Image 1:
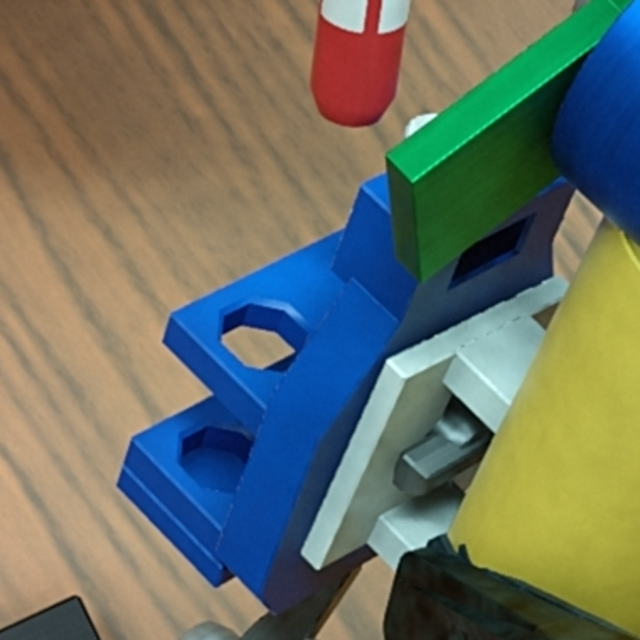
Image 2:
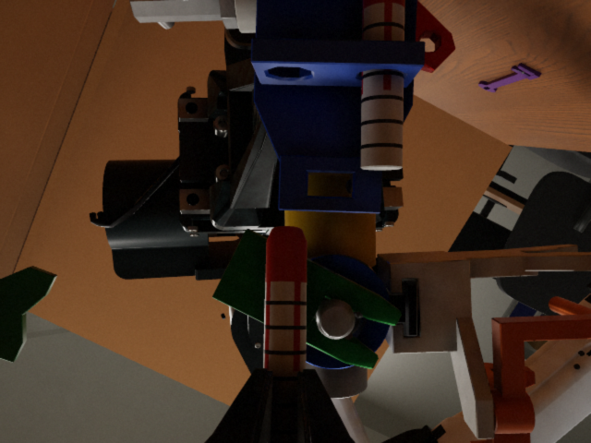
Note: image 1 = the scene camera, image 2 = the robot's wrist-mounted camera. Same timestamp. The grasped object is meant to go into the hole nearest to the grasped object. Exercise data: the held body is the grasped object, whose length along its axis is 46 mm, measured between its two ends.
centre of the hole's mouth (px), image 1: (266,334)
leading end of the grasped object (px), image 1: (349,111)
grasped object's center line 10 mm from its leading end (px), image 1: (361,27)
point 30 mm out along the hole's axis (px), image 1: (338,139)
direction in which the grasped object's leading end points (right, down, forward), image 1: [-0.14, 0.80, 0.59]
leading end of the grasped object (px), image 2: (287,228)
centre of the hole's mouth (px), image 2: (289,73)
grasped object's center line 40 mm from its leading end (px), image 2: (283,419)
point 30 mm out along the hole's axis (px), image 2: (287,210)
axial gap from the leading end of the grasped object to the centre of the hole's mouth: 34.1 mm
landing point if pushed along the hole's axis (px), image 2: (289,73)
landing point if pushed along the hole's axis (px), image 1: (267,334)
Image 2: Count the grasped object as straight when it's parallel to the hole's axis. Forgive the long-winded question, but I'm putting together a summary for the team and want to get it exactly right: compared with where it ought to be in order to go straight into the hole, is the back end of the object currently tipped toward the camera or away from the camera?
Toward
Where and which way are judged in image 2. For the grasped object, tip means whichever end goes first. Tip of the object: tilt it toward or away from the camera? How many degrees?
Toward, 13°
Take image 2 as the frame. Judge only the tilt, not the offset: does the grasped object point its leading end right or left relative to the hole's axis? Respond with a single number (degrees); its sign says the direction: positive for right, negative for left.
0
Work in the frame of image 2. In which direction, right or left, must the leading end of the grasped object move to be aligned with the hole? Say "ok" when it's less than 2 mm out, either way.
ok
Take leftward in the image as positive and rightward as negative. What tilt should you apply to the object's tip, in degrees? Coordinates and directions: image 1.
11°
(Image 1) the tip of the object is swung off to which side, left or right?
right
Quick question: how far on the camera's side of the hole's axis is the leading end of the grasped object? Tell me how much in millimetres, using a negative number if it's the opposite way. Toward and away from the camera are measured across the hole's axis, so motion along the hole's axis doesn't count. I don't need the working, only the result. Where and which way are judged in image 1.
0.0
